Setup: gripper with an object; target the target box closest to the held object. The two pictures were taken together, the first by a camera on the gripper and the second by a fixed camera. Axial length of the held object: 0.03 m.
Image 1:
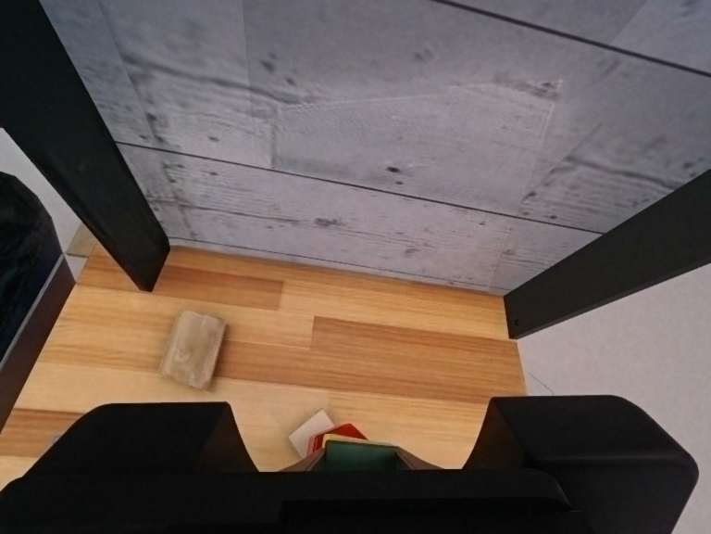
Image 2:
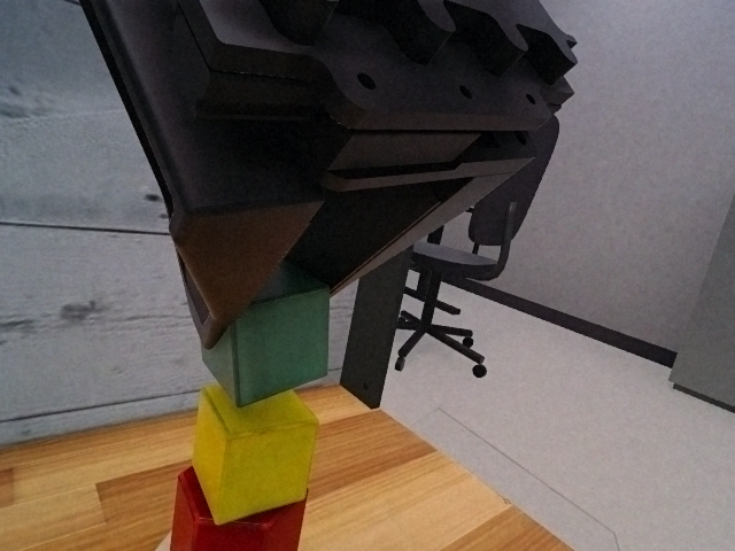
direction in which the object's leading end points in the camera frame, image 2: [-0.05, 0.93, 0.36]
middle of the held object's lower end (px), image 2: x=264, y=369

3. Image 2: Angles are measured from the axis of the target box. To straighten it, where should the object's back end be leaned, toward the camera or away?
It should be leaned away from the camera.

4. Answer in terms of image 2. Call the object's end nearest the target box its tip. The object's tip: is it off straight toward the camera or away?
Away, by 8°.
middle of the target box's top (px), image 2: x=259, y=401
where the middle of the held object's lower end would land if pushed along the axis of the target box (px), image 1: x=353, y=472
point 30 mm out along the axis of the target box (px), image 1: x=368, y=479
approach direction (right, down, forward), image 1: [-0.20, 0.43, 0.88]
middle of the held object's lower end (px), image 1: x=358, y=475
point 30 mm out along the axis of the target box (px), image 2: x=273, y=311

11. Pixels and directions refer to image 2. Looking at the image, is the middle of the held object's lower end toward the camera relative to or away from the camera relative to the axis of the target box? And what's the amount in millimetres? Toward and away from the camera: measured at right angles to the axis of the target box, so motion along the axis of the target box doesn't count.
0 mm
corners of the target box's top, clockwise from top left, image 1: x=331, y=433, x=386, y=444, x=378, y=513, x=318, y=503

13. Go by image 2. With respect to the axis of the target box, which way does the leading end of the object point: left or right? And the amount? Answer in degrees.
right, 9°

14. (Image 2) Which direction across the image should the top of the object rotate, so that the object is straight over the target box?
Right

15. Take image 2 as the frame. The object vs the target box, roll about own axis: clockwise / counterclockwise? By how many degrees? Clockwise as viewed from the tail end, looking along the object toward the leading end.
counterclockwise, 5°

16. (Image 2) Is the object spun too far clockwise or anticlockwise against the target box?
anticlockwise
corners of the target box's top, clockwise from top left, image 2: x=201, y=385, x=283, y=376, x=321, y=419, x=227, y=436
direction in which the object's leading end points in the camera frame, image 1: [0.00, 0.42, 0.91]
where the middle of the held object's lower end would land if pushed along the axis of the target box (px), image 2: x=259, y=402
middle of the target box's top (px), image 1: x=354, y=472
